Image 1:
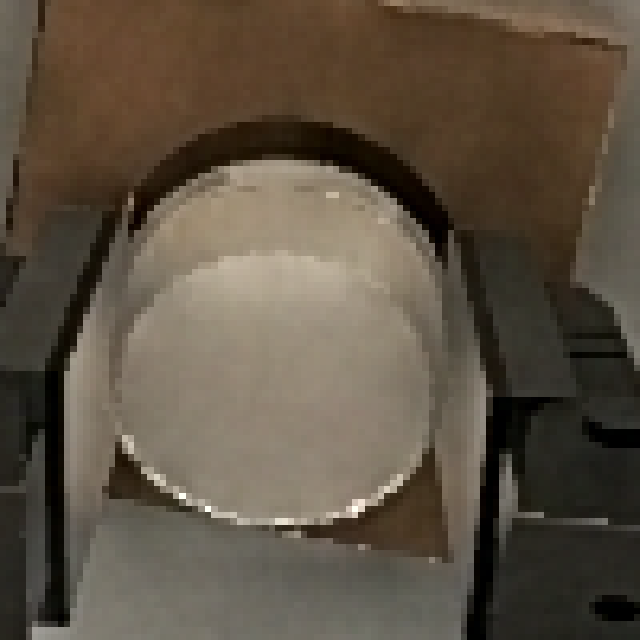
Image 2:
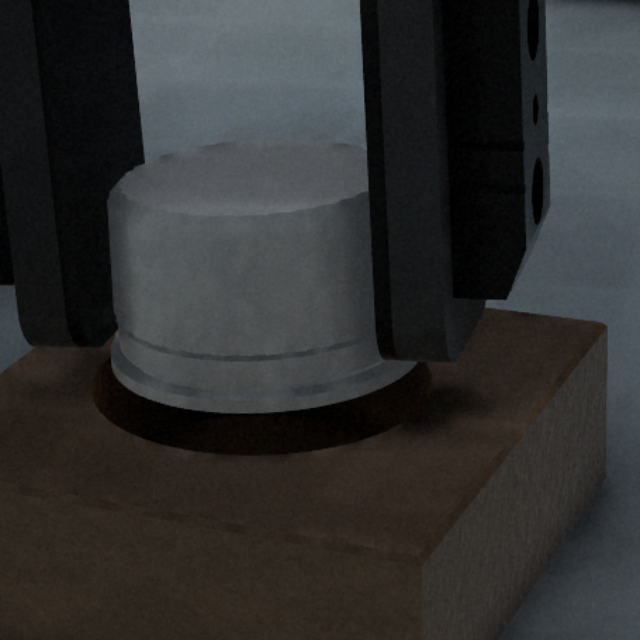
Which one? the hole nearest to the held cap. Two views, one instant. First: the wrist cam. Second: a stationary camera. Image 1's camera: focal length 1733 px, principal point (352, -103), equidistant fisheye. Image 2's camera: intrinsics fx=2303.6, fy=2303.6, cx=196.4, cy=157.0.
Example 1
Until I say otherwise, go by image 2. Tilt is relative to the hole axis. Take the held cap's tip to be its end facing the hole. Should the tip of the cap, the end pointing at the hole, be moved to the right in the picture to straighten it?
No
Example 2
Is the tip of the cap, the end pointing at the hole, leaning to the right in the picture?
Yes
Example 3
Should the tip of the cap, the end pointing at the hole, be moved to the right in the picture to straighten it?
No
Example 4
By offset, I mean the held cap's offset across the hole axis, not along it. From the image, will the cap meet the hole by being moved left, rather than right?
Yes
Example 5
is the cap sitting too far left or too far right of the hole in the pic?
too far right
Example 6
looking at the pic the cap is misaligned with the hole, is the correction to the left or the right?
to the left
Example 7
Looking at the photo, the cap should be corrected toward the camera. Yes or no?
Yes
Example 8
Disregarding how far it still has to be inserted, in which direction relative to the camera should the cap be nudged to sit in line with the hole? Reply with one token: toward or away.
toward
